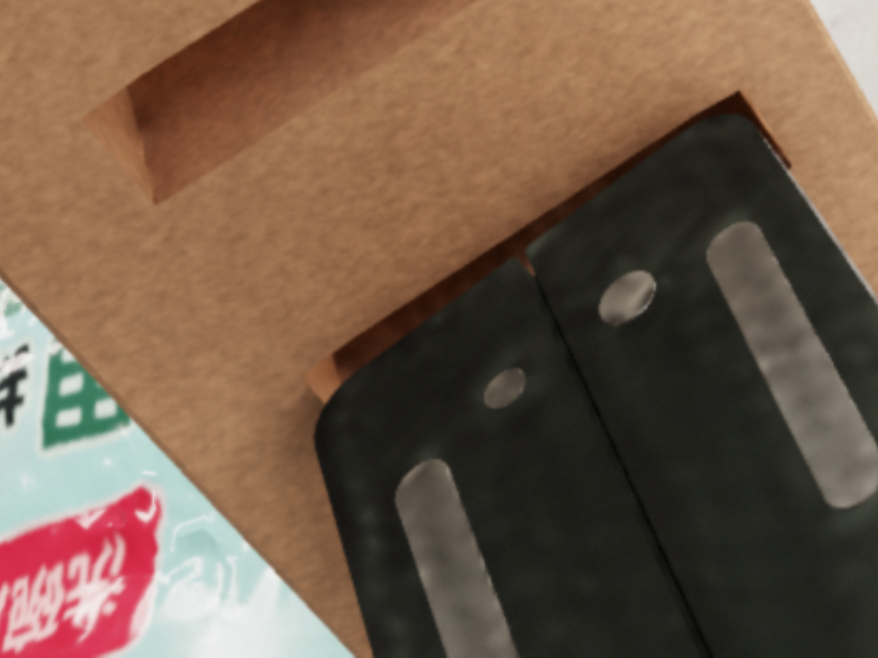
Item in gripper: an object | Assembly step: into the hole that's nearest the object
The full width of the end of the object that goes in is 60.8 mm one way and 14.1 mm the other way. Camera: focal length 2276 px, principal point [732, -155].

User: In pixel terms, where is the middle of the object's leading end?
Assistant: [550, 287]
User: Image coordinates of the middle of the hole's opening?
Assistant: [551, 267]
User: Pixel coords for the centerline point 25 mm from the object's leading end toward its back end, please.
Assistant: [612, 417]
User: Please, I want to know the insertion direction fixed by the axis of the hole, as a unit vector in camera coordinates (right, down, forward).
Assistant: [-0.35, -0.42, 0.84]
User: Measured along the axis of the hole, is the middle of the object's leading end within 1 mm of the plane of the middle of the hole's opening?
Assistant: No
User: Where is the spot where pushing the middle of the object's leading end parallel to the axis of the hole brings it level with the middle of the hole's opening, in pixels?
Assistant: [536, 258]
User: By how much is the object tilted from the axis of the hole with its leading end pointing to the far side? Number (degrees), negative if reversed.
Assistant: 2
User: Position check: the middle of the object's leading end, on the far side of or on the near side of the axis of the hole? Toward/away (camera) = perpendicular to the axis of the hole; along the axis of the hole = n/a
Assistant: Near side
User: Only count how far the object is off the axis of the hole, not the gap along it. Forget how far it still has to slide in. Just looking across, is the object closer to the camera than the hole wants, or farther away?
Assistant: closer
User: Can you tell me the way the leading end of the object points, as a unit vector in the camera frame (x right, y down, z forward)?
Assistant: [-0.33, -0.39, 0.86]
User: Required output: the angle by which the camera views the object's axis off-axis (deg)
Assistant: 37
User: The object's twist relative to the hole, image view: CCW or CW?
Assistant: CCW
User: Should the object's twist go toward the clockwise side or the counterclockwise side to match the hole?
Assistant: clockwise
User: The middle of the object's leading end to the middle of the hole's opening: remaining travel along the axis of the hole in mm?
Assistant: 6.0 mm
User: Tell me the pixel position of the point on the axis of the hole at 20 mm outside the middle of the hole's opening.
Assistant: [602, 369]
